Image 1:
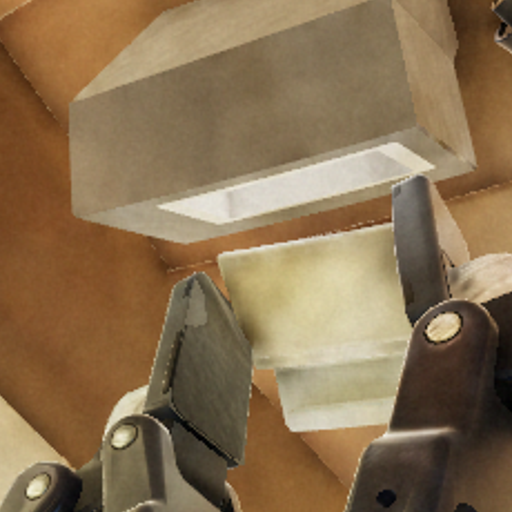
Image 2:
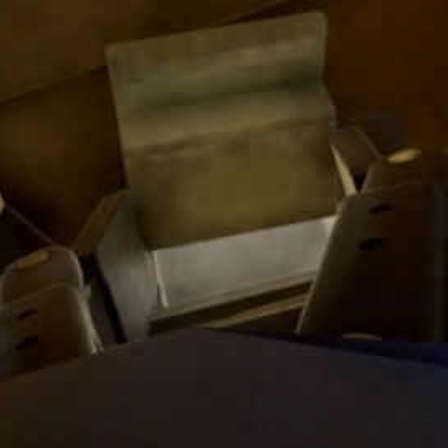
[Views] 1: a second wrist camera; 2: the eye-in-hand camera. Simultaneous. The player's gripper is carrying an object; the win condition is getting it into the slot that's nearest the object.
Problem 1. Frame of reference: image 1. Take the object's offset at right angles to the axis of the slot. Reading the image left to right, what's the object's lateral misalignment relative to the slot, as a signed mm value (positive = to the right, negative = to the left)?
+5.0 mm

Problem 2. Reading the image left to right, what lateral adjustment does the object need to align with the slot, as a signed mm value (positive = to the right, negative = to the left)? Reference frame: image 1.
-5.0 mm

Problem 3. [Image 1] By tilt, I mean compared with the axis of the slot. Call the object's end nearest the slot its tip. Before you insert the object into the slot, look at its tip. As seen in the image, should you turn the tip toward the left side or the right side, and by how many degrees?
The right side, 2 degrees

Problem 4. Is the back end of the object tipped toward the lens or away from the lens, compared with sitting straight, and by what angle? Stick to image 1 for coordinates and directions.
Away from the lens, 13°

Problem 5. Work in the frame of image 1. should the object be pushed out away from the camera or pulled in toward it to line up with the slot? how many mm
pulled in toward the camera, 4.7 mm

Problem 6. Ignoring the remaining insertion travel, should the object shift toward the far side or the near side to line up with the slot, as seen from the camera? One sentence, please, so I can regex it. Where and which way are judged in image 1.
It should shift toward the near side.

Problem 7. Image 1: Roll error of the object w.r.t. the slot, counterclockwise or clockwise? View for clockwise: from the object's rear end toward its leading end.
clockwise

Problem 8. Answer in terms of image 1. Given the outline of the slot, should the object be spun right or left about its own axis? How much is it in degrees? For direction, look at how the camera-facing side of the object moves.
2° left
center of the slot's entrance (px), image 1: x=296, y=189
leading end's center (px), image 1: x=328, y=234
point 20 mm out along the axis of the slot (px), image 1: x=310, y=285
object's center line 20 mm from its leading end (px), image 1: x=347, y=327
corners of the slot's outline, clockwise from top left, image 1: x=177, y=203, x=378, y=150, x=414, y=171, x=230, y=219
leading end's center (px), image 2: x=230, y=199
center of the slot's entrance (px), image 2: x=249, y=239
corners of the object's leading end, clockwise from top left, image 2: x=129, y=183, x=311, y=150, x=338, y=217, x=140, y=256
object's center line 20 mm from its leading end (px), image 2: x=228, y=140
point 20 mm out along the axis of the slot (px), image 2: x=250, y=203
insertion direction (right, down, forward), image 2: [0.05, 0.58, 0.82]
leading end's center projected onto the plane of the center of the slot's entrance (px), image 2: x=231, y=216
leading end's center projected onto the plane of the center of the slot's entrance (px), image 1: x=321, y=191
